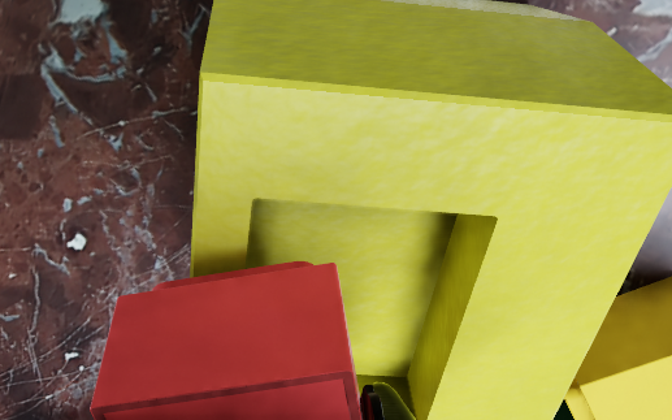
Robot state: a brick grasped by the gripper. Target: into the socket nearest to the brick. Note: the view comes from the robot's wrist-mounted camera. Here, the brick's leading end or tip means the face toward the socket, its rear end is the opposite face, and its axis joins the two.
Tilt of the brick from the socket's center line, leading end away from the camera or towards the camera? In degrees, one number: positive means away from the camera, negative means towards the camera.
-1
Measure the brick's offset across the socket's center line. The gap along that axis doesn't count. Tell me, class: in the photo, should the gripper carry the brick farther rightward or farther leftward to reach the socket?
It should carry it farther rightward.
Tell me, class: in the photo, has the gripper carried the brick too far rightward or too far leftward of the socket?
It has carried it too far leftward.
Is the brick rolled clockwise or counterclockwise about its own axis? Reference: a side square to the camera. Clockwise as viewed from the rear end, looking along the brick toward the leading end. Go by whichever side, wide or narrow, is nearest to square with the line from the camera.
Counterclockwise
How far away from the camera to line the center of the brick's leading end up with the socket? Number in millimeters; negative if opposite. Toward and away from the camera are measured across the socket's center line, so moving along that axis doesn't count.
-3
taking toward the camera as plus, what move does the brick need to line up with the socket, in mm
+3 mm
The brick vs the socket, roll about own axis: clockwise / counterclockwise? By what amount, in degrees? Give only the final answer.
Counterclockwise, 16°
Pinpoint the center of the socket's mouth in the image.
(348, 334)
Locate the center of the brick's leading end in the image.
(257, 363)
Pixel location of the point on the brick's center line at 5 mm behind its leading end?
(258, 388)
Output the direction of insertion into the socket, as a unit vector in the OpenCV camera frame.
[-0.02, -0.53, 0.85]
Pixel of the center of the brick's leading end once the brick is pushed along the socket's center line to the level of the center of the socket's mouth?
(258, 353)
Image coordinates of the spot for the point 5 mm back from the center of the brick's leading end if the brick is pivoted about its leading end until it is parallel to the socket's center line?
(257, 387)
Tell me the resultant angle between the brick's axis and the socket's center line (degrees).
1°
